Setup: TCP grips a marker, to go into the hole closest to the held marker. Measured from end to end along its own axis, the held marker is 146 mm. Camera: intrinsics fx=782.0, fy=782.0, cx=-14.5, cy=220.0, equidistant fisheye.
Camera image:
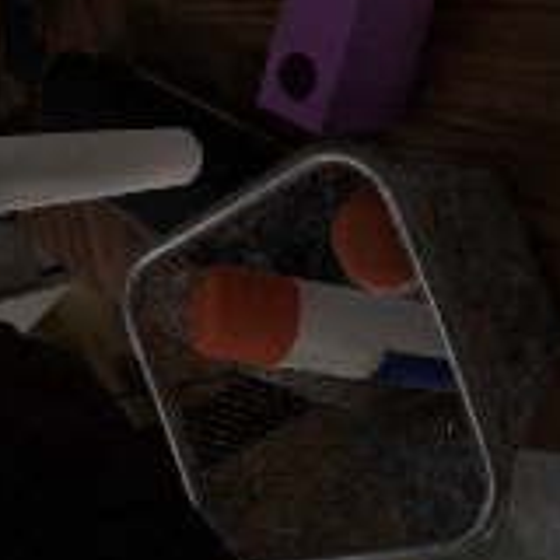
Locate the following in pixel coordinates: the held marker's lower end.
[181, 155]
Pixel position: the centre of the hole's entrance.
[297, 76]
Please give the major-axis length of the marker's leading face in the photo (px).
56
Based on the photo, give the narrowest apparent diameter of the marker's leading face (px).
44
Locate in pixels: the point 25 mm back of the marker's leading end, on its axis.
[113, 162]
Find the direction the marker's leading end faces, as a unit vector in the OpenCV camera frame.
[0.78, -0.12, 0.61]
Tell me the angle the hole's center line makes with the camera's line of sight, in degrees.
34.1
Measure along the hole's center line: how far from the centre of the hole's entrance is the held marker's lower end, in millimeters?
65.5 mm
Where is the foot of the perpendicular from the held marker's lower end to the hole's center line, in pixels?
[150, 81]
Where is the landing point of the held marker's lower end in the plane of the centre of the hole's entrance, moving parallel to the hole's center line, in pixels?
[324, 136]
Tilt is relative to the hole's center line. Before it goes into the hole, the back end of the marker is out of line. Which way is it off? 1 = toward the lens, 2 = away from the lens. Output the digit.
1
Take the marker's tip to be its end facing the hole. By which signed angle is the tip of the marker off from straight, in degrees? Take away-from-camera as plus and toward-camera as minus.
+5.4°
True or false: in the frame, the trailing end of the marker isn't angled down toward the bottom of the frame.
True
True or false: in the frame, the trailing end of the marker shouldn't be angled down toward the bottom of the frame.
False
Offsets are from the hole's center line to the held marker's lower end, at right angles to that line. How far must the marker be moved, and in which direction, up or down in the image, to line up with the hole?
18.9 mm up
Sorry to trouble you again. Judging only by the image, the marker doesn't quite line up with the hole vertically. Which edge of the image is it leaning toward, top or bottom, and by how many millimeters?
Bottom, 18.9 mm
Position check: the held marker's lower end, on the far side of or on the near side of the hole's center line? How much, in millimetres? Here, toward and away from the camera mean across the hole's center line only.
8.2 mm to the near side
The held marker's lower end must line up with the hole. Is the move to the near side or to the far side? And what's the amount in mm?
8.2 mm to the far side
